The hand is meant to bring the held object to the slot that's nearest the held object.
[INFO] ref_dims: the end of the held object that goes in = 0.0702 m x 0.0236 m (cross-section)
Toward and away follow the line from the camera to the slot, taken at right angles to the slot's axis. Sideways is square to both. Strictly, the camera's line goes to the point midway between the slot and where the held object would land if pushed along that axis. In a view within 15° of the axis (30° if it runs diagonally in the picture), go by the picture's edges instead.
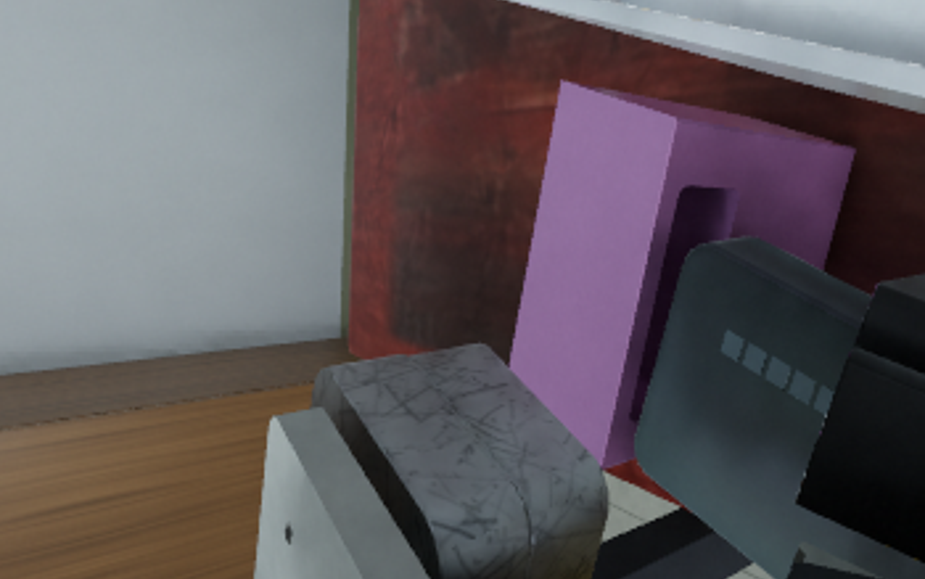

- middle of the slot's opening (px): (685, 305)
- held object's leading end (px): (682, 343)
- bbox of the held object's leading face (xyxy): [627, 238, 736, 449]
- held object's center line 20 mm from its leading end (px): (736, 379)
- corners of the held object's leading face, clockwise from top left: (683, 247), (736, 238), (681, 423), (627, 449)
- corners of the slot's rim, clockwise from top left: (680, 185), (741, 189), (689, 406), (627, 424)
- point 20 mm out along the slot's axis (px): (733, 332)
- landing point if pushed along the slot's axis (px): (665, 333)
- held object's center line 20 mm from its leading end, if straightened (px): (732, 374)

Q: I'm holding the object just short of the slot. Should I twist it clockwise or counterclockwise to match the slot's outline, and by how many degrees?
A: Clockwise, 2.6 degrees.

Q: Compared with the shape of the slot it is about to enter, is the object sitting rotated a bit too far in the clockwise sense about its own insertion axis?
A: No

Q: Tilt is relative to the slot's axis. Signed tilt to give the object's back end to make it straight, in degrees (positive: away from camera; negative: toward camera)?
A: -8.8°

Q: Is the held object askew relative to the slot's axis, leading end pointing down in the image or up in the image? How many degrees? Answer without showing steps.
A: 1.4 degrees up

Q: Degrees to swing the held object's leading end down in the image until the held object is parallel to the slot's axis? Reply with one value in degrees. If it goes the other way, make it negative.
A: +1.4
